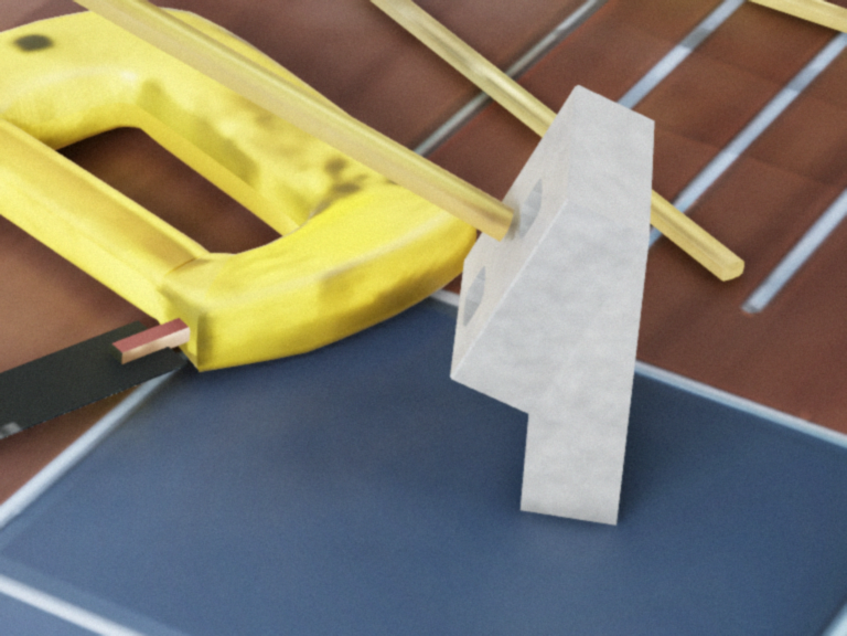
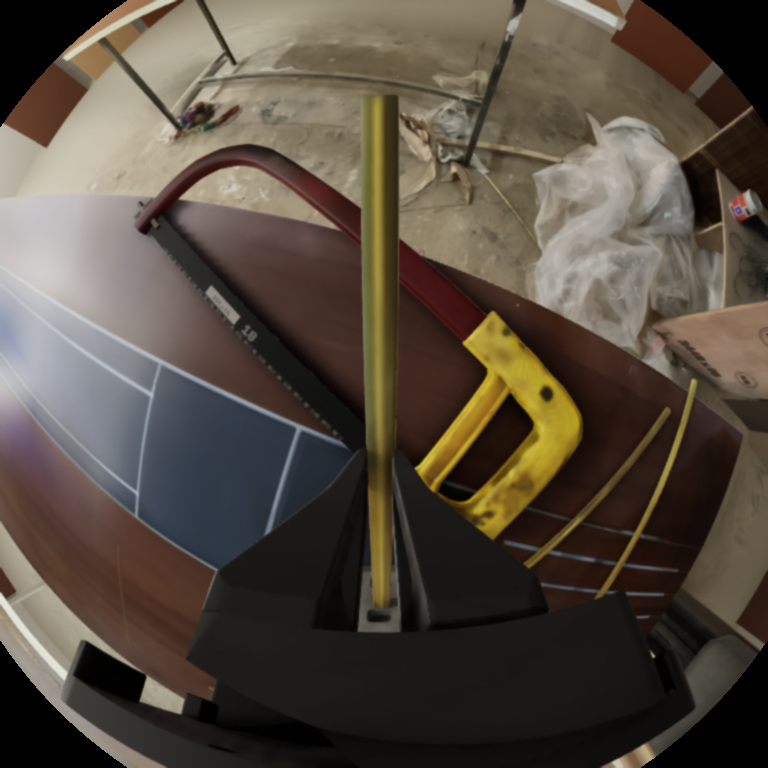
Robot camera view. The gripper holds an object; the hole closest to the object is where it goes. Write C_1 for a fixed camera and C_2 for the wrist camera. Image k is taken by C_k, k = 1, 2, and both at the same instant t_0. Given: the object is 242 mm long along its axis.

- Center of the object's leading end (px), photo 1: (506, 225)
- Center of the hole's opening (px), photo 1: (530, 208)
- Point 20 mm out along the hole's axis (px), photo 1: (447, 170)
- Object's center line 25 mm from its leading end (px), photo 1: (405, 168)
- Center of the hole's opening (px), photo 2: (378, 615)
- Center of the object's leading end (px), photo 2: (381, 604)
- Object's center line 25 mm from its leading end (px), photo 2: (381, 588)
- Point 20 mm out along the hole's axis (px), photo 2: (374, 602)
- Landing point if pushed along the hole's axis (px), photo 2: (381, 606)
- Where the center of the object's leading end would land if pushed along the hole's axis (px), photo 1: (515, 229)

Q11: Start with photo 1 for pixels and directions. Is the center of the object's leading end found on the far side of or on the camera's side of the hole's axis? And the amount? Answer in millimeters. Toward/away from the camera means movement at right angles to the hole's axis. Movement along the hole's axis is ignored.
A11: 5 mm to the far side

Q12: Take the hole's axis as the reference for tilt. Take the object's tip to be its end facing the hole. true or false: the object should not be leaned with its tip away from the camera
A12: false

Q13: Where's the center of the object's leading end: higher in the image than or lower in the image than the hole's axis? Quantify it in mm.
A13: 5 mm lower

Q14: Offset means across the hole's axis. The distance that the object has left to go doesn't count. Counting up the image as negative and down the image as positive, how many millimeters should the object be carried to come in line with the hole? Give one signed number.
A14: -5 mm

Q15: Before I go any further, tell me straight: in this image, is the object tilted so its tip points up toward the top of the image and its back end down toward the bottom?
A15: No

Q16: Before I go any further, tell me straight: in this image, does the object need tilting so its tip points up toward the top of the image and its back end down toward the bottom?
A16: Yes
